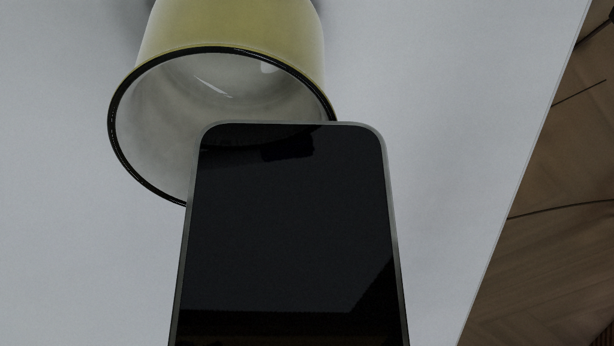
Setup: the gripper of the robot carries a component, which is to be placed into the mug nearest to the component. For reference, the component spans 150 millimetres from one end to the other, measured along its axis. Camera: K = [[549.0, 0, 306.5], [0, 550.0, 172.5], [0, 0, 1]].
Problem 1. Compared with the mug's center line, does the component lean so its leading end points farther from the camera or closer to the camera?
closer
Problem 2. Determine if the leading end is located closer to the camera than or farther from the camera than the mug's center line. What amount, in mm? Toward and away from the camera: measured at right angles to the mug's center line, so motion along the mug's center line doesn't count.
closer, 14.4 mm
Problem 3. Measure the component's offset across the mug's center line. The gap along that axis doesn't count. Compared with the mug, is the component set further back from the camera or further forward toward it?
Further forward
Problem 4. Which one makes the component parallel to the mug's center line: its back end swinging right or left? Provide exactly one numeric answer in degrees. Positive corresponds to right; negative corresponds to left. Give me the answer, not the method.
-0.6
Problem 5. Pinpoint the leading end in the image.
(291, 125)
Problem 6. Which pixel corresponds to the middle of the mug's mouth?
(224, 143)
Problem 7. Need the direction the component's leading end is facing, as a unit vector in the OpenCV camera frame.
[-0.01, -0.82, 0.57]
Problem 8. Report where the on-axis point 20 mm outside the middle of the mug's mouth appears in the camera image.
(220, 179)
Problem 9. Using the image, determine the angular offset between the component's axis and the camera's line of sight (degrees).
50.3°
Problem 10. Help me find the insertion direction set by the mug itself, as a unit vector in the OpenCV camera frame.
[-0.02, -0.74, 0.68]
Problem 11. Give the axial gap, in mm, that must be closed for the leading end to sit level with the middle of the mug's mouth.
1.6 mm
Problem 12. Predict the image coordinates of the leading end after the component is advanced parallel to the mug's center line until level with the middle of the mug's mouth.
(291, 123)
